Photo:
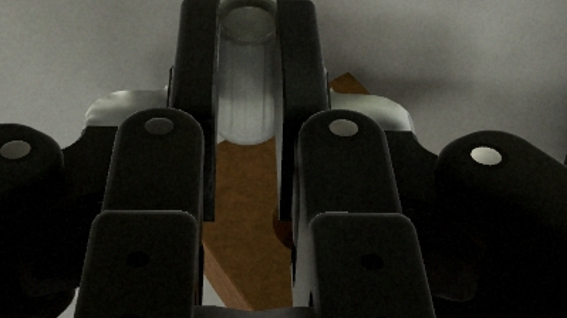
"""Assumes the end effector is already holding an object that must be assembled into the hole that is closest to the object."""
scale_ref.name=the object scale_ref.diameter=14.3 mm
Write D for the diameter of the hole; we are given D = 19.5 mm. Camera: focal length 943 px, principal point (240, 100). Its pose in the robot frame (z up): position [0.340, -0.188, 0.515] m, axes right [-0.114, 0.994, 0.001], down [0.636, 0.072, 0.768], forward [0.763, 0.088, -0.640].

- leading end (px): (246, 118)
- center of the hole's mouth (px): (312, 219)
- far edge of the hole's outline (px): (307, 186)
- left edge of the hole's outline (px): (272, 224)
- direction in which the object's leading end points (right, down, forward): [-0.01, 0.65, 0.76]
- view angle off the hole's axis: 33 degrees
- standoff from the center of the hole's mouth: 45.7 mm
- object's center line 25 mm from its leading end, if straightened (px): (232, 31)
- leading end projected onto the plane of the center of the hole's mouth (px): (266, 237)

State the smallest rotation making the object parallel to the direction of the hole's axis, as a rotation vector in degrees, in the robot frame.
[0, 1, 6]

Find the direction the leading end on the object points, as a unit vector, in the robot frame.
[0.99, 0.11, 0.01]

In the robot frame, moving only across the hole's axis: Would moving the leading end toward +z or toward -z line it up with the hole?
-z

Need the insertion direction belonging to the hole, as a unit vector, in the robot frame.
[0.98, 0.22, 0.00]

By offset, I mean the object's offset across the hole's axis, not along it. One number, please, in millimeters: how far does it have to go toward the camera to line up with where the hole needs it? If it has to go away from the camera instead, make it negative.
-3.5 mm

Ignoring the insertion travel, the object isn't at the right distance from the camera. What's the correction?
Move it farther from the camera.
